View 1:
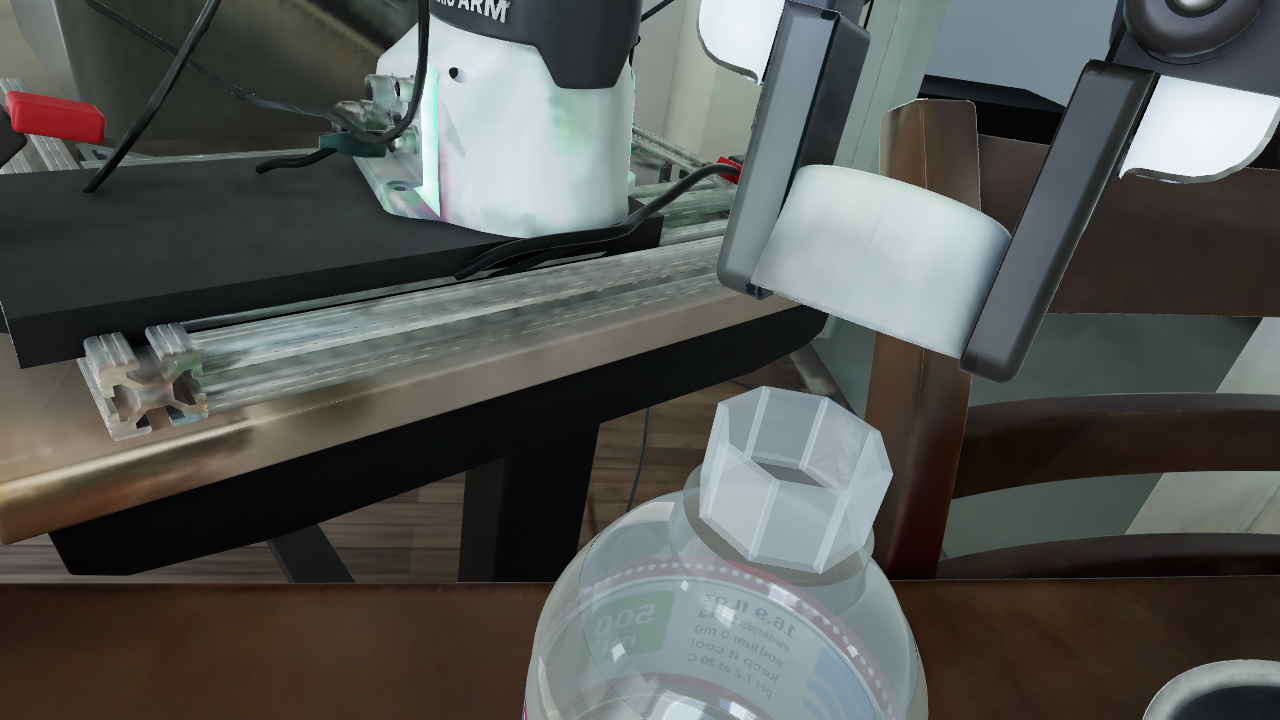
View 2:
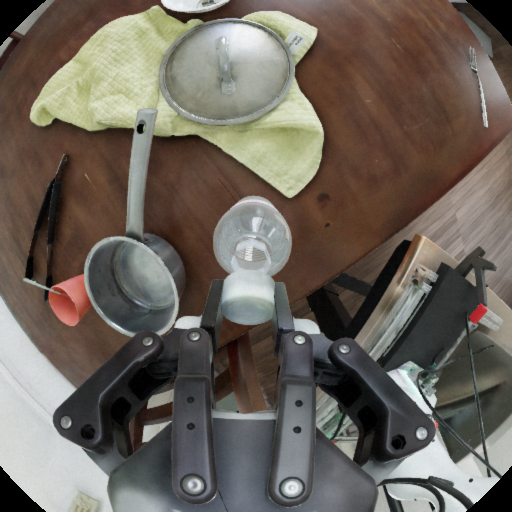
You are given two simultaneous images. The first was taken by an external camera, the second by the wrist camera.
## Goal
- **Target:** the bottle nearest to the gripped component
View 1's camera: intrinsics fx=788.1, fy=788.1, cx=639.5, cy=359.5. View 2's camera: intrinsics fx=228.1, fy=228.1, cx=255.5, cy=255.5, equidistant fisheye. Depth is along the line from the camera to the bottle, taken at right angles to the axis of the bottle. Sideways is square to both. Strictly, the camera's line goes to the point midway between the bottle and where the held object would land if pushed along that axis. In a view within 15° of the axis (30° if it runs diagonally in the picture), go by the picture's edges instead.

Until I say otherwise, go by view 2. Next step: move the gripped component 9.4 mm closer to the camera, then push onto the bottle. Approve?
No. Swing the gripped component's back end 25° closer to the camera, pivoting on its leading end. Then make that move, and slide it straight on.
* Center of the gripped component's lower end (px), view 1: (854, 320)
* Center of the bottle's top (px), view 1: (803, 437)
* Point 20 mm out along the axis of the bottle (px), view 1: (846, 306)
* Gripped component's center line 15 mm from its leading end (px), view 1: (896, 214)
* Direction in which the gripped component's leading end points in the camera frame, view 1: [-0.34, 0.93, 0.12]
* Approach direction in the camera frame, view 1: [-0.16, 0.85, 0.51]
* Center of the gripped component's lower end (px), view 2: (249, 287)
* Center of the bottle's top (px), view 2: (250, 263)
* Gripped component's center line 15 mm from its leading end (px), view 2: (248, 309)
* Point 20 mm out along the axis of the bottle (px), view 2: (249, 276)
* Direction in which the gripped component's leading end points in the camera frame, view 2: [0.01, -0.68, 0.73]
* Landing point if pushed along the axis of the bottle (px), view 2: (250, 277)
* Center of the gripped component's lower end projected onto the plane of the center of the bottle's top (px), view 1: (825, 407)
